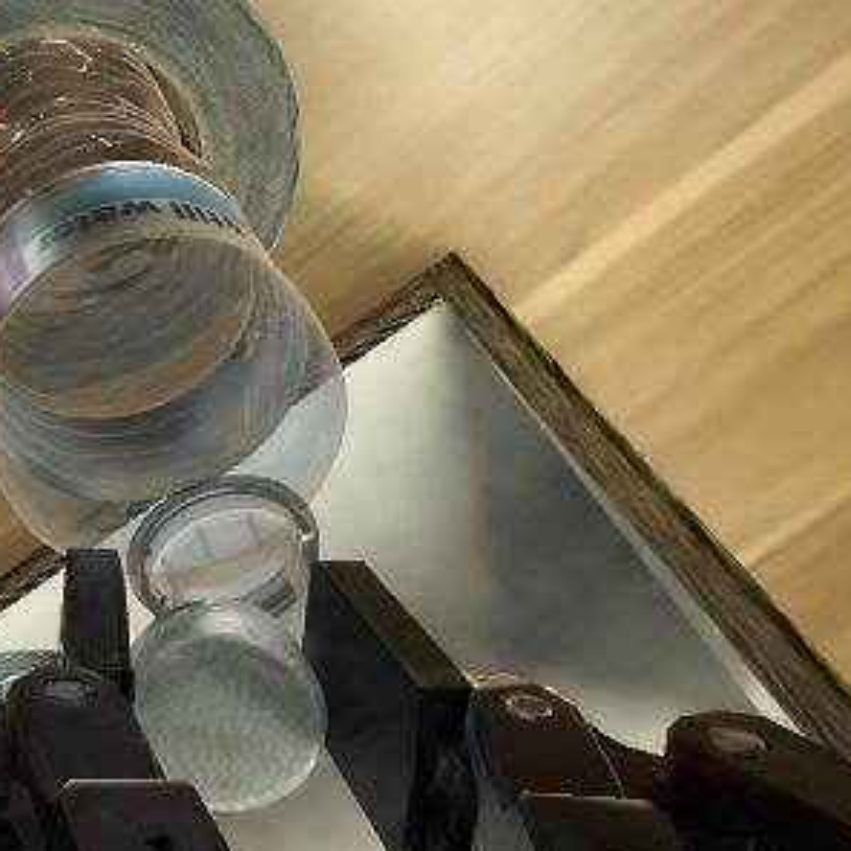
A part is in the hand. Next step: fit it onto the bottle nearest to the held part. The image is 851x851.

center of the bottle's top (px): (241, 602)
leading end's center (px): (213, 688)
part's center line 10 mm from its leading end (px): (227, 729)
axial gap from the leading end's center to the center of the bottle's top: 15 mm
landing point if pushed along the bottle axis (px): (186, 609)

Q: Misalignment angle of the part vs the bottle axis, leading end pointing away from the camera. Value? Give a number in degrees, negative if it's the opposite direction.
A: +18.9
